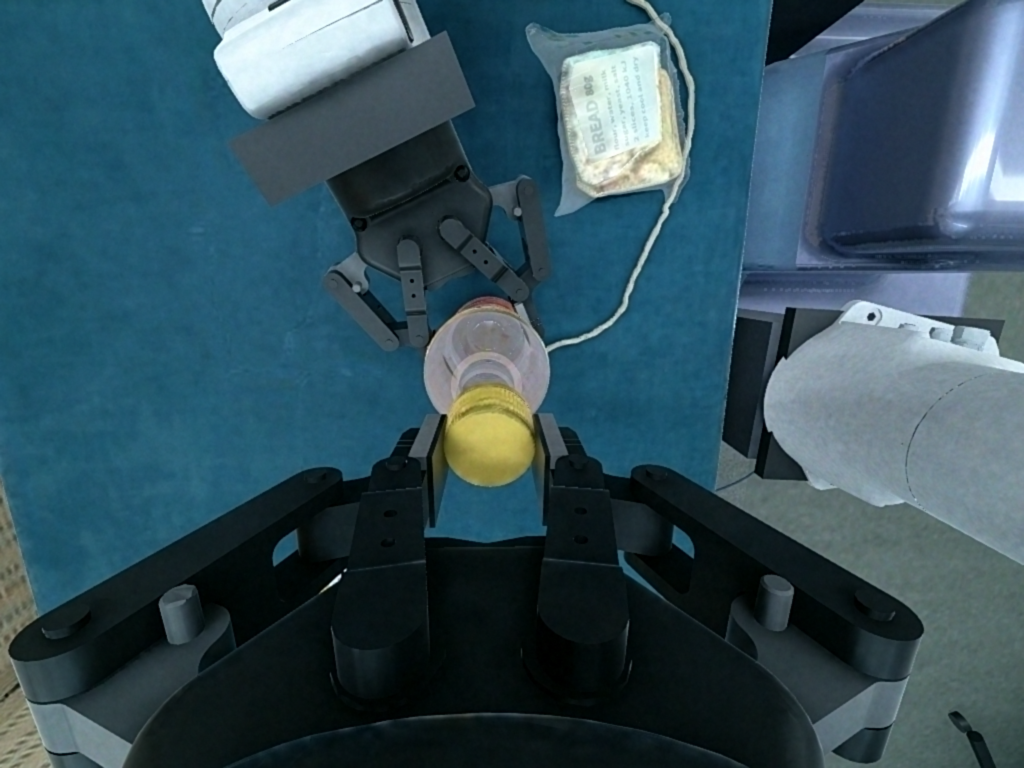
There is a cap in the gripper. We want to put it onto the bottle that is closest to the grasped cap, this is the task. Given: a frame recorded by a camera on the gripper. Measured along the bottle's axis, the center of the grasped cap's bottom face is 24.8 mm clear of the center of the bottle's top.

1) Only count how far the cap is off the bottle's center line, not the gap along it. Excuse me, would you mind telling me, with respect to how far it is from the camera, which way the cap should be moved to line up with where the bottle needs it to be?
Nearer the camera
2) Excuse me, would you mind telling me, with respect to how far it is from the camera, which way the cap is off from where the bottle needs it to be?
Too far from the camera
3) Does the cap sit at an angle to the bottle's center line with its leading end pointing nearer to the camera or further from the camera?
Nearer
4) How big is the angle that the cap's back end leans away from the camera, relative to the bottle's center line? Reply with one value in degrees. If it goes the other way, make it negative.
8
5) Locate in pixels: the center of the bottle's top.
(486, 398)
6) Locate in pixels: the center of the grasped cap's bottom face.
(490, 421)
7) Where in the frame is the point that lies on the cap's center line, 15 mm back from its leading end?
(490, 441)
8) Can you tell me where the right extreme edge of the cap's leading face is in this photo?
(531, 423)
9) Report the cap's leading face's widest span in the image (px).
84
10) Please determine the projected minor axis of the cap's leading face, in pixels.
75
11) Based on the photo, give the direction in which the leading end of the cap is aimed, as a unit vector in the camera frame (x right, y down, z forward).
[-0.04, -0.37, 0.93]
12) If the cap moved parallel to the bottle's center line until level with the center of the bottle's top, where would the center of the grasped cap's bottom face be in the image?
(490, 402)
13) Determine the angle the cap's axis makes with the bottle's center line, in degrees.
8
